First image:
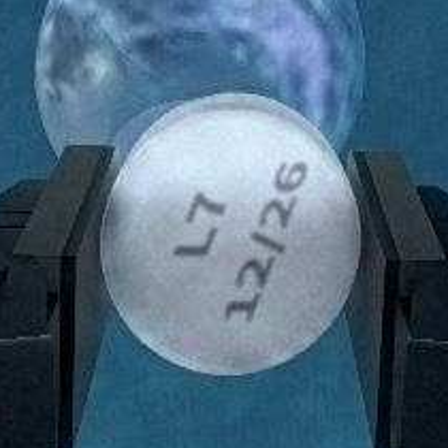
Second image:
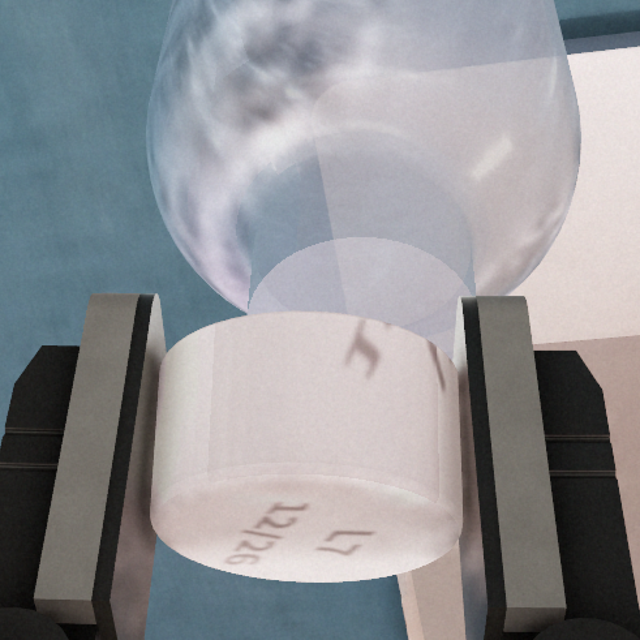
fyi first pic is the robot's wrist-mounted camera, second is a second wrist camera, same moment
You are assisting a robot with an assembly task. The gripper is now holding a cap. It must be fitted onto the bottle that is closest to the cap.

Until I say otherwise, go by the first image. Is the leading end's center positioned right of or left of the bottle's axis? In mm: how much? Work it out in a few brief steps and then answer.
Leading end at [232, 212], bottle at [192, 182]
Gap along the axis ≈ 8.1 mm
Pushed straight on, it lands at [232, 181]
Its miss has a component of 39.6 px right
Scale that way ≈ 7.03 px/mm
Offset = 39.6 / 7.03 = 5.6 mm
Answer: right, 5.6 mm
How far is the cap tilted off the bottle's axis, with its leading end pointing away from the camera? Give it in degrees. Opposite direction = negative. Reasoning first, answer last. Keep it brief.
If it were straight, the cap would be seen about 32° from end-on
It's seen about 10° from end-on
Its back end leans 32 - 10 = 22° closer to the camera, so its leading end points farther from the camera
Answer: 22
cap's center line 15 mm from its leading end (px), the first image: [232, 234]
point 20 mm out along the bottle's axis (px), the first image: [186, 265]
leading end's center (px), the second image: [308, 379]
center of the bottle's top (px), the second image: [361, 328]
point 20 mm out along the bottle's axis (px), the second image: [360, 460]
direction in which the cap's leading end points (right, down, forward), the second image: [0.04, -0.82, 0.57]
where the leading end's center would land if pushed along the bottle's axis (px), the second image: [311, 329]
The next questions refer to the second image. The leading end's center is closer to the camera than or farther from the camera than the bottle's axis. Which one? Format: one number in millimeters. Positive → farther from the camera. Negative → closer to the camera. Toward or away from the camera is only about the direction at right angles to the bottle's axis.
0.4
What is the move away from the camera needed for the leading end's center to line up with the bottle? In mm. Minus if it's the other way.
-0.4
